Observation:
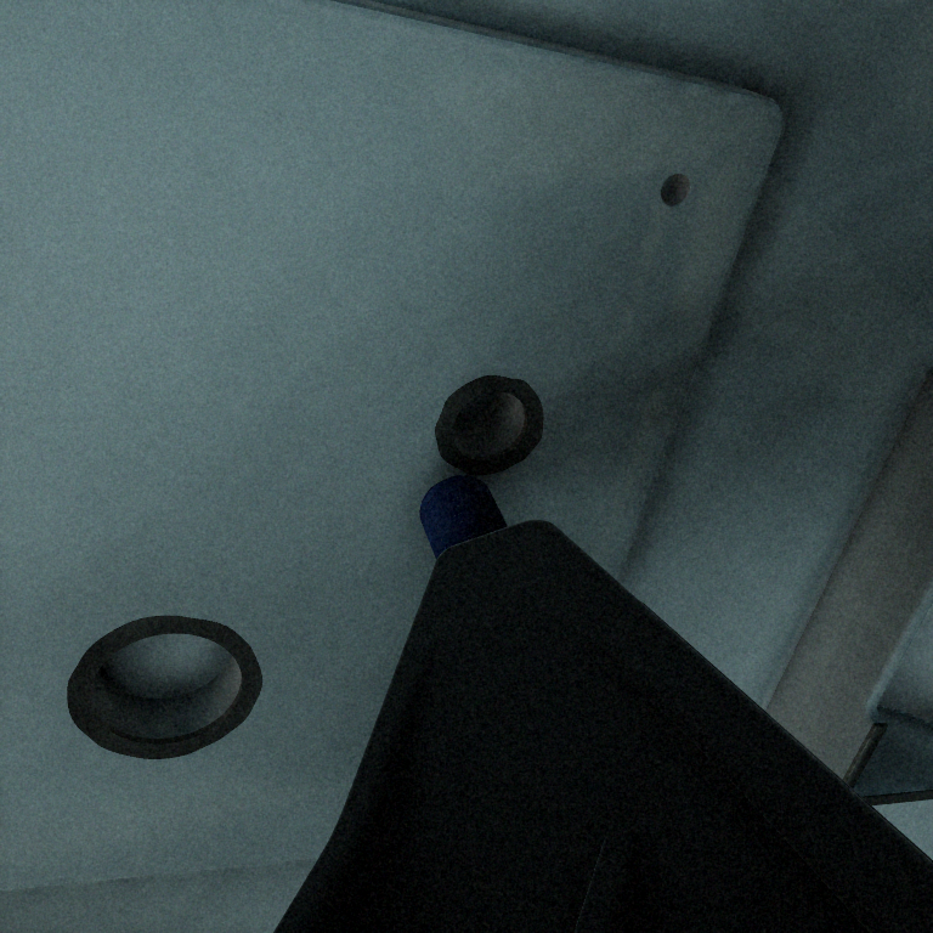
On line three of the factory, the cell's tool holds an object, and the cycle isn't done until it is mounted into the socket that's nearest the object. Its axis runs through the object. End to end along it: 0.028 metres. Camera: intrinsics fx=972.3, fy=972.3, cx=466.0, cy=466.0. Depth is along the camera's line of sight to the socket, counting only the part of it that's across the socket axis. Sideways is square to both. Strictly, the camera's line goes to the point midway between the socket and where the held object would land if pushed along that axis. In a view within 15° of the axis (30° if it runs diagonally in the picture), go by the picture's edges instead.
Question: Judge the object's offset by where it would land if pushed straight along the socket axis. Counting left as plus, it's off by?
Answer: 8 mm

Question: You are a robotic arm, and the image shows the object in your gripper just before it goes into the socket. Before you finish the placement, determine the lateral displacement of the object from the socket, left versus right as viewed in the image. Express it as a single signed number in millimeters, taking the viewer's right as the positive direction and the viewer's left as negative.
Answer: -8 mm

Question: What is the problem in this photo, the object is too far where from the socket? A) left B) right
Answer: A

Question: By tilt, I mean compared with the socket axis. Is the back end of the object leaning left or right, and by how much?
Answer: Left, 3°

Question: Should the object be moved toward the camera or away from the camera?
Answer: toward the camera
